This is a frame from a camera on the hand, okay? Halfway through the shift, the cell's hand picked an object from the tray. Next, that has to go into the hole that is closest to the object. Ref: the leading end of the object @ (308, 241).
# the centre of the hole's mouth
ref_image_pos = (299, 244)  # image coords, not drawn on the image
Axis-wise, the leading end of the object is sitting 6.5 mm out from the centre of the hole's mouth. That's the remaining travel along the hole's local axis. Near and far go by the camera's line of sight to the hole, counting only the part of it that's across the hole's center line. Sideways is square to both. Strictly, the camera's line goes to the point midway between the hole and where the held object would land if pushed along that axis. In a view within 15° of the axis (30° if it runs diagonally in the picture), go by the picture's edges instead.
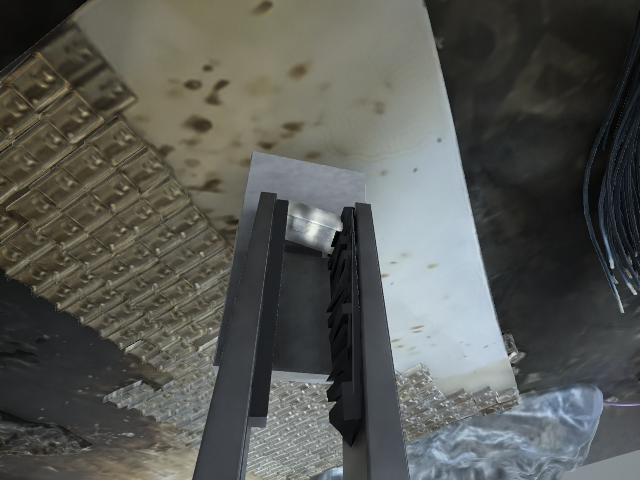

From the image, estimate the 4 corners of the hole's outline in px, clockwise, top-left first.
(271, 230), (328, 239), (327, 258), (269, 249)
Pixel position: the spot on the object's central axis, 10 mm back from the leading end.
(312, 220)
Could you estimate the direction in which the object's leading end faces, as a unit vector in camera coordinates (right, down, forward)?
[-0.14, 0.54, 0.83]
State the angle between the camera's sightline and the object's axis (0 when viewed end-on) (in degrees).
34°
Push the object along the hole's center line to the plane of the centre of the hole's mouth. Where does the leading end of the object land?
(303, 250)
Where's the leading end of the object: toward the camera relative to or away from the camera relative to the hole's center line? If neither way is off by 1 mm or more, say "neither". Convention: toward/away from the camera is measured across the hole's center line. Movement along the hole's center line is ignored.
Toward
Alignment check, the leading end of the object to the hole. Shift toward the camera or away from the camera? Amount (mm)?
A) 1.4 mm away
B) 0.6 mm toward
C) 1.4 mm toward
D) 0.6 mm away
A
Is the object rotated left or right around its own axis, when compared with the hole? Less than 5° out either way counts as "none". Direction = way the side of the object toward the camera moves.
Left
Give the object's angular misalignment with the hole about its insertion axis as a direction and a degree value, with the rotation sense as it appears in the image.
clockwise 15 deg
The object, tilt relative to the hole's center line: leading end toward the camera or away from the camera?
Toward
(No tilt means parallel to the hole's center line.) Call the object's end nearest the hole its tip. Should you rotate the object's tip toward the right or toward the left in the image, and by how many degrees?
Toward the left, 7°
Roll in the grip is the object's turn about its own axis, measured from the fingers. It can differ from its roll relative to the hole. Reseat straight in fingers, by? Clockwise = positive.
-15°
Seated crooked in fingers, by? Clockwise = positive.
+15°
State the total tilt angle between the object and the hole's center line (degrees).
8°
